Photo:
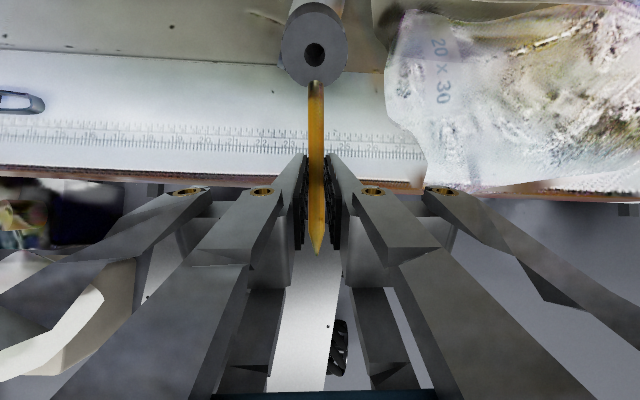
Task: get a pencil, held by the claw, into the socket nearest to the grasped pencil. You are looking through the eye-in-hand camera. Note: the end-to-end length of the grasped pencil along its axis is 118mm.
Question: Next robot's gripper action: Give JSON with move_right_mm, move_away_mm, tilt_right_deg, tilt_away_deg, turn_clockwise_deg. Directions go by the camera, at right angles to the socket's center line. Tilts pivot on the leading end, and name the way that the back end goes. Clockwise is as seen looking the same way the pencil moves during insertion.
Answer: {"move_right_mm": -0.3, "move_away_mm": -9.1, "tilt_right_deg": 1, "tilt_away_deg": -25, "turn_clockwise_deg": 0}

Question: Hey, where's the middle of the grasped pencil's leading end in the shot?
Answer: x=315, y=84

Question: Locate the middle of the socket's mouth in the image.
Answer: x=314, y=55

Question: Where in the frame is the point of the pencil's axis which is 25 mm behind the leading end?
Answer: x=315, y=117

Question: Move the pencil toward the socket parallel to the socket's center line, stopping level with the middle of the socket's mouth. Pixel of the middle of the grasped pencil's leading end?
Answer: x=315, y=68

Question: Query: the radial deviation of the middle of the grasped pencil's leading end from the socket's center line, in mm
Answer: 9.1
